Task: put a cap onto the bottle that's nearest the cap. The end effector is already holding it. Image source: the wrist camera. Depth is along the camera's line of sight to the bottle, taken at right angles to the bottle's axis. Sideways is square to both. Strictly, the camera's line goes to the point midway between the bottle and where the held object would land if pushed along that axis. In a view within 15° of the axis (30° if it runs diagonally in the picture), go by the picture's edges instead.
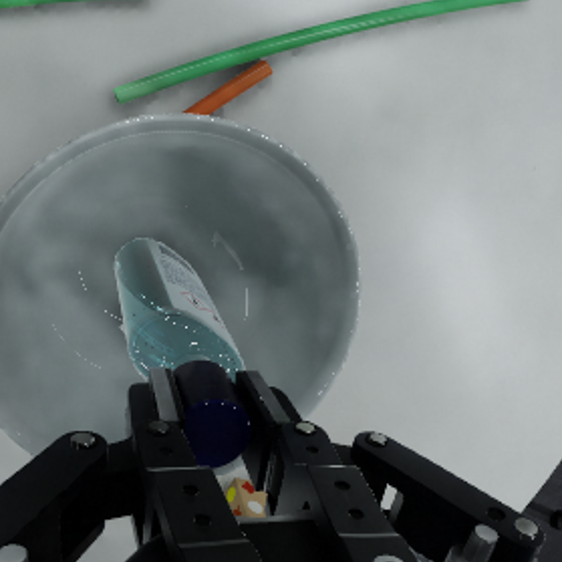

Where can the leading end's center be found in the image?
(197,391)

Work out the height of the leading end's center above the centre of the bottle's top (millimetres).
11 mm

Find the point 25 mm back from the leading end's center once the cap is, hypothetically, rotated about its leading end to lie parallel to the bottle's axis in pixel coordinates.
(213,439)

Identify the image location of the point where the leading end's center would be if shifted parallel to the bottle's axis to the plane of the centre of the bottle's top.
(191,373)

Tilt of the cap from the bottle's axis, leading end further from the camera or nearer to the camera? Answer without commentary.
Further

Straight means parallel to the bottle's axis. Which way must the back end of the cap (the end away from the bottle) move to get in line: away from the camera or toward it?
Away from the camera
